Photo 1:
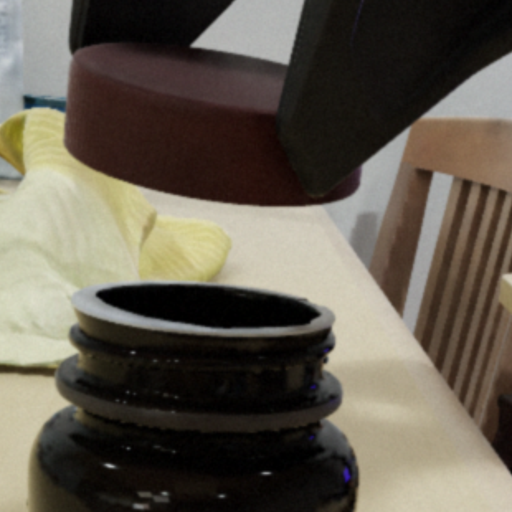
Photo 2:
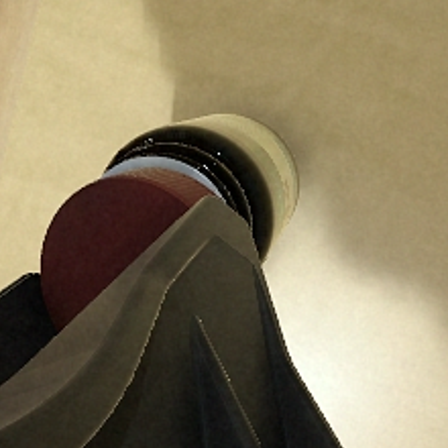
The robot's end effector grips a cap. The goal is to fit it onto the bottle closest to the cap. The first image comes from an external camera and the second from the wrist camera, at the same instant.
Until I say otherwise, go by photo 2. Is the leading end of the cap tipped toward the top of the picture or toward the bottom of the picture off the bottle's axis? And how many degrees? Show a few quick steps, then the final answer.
Leading end at (156, 270)
10 mm back along its center line: (131, 283)
If it were straight, that would be at (140, 285)
The difference has a component of 0.1 px toward the top of the picture
At about 5.28 px/mm, that's 0.1 / 5.28 = 0.0 mm
Its back end leans asin(0.0 / 10) = 0° that way
So: 0°
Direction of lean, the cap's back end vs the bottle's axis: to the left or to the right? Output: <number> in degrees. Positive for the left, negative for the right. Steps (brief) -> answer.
Leading end at (156, 270)
10 mm back along its center line: (131, 283)
If it were straight, that would be at (140, 285)
The difference has a component of 9.7 px to the left
At about 5.22 px/mm, that's 9.7 / 5.22 = 1.9 mm
Its back end leans asin(1.9 / 10) = 11° that way, so its leading end points to the right
So: 11
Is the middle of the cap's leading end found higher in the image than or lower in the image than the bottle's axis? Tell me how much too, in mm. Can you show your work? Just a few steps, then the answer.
Leading end at (156, 270), bottle at (153, 237)
Gap along the axis ≈ 18.8 mm
Pushed straight on, it lands at (181, 248)
Its miss has a component of 9.8 px toward the bottom of the picture
Scale that way ≈ 4.4 px/mm
Offset = 9.8 / 4.4 = 2.2 mm
So: lower, 2.2 mm
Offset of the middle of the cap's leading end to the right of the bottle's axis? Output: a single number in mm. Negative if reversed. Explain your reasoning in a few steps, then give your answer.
Leading end at (156, 270), bottle at (153, 237)
Gap along the axis ≈ 18.8 mm
Pushed straight on, it lands at (181, 248)
Its miss has a component of 27.9 px to the right
Scale that way ≈ 4.35 px/mm
Offset = 27.9 / 4.35 = 6.4 mm
So: 6.4
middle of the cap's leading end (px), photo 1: (215, 160)
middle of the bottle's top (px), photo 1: (206, 303)
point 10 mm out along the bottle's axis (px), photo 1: (209, 230)
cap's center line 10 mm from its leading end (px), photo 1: (222, 87)
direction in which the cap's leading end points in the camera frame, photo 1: [-0.18, 0.87, 0.45]
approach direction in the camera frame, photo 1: [-0.10, 0.95, 0.30]
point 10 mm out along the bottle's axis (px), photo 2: (139, 247)
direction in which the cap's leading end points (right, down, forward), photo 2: [0.45, -0.16, 0.88]
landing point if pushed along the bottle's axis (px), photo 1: (208, 294)
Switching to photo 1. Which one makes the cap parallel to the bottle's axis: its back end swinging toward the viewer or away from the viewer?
away
